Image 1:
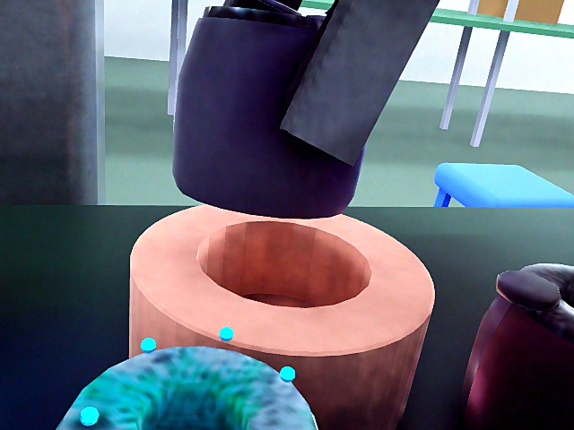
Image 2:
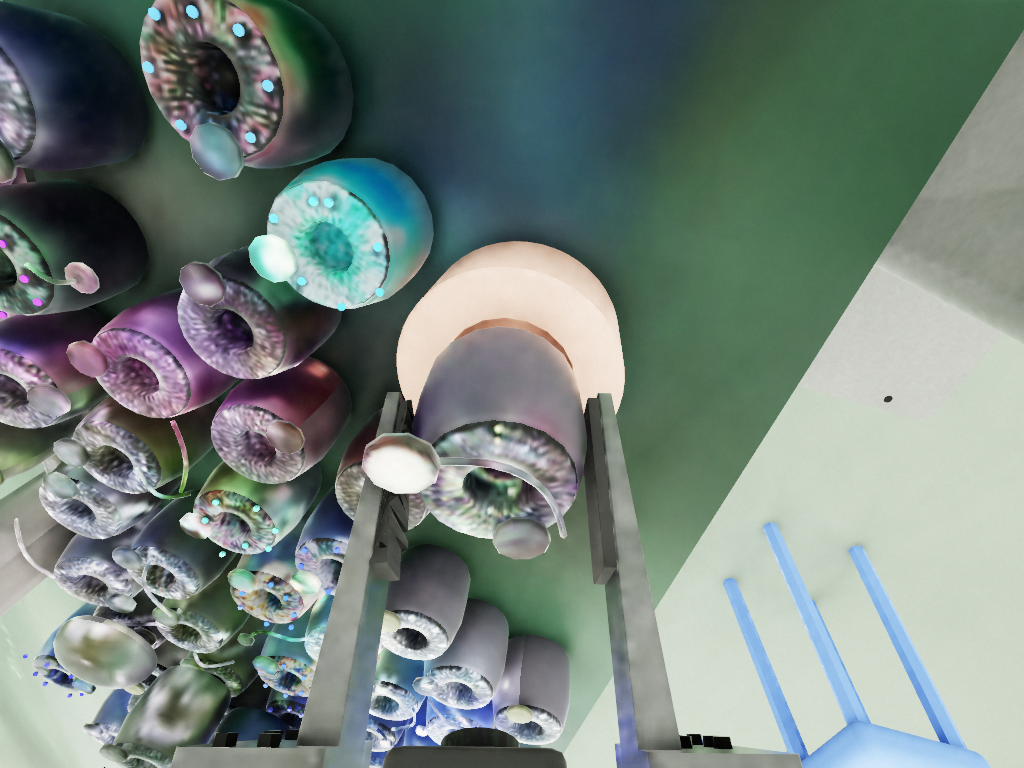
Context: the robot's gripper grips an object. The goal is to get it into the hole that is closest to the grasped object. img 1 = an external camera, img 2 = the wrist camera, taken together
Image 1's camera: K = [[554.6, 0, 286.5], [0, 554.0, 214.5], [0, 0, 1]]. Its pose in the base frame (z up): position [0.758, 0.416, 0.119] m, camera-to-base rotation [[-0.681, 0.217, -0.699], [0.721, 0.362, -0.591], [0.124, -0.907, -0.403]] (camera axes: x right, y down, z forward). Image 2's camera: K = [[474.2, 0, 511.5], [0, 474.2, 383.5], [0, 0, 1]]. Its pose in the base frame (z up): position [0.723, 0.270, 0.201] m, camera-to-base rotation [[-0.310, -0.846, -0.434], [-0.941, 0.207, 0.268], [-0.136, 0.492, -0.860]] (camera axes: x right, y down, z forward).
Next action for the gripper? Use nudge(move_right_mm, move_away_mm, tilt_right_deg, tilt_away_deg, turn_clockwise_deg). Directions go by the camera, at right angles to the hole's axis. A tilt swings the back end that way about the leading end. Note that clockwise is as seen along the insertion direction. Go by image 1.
nudge(8.8, 3.6, -1, -9, 0)
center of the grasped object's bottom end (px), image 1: (262, 194)
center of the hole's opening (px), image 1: (285, 258)
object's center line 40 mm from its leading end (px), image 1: (282, 47)
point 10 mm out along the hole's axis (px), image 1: (289, 228)
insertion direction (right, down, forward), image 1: [-0.12, 0.91, 0.40]
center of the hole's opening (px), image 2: (507, 380)
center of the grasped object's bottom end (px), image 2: (502, 387)
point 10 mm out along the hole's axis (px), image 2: (503, 393)
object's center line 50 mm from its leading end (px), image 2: (496, 499)
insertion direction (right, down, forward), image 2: [0.14, -0.49, 0.86]
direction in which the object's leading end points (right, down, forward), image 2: [0.01, -0.57, 0.82]
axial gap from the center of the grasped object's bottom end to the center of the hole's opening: 21 mm
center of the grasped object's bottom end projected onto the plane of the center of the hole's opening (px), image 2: (510, 359)
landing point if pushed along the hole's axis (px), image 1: (255, 260)
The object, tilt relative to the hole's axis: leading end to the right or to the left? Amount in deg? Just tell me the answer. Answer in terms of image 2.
left, 8°
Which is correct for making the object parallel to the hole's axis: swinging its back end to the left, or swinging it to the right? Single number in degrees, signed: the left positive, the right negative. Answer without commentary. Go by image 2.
8
